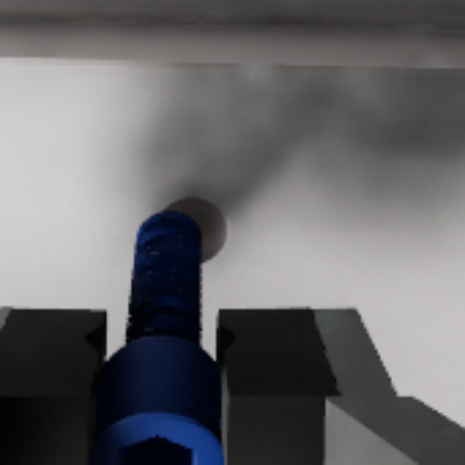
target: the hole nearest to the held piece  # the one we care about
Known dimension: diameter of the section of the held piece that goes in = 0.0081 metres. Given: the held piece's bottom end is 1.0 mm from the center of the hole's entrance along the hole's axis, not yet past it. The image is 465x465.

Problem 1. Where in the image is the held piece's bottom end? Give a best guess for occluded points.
(169, 235)
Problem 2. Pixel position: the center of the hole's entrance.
(191, 231)
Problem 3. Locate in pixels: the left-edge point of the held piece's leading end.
(136, 234)
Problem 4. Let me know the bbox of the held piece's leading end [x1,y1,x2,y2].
[136, 207, 201, 262]
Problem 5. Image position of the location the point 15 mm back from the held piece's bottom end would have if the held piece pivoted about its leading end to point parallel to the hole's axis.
(163, 323)
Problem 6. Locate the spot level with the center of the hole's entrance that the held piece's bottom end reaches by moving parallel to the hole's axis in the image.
(169, 230)
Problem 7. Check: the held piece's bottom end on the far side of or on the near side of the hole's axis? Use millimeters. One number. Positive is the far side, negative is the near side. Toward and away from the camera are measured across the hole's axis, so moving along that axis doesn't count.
0
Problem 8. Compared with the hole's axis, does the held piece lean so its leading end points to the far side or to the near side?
near side
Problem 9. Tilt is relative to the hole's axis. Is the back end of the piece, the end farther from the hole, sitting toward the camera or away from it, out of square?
Away from it
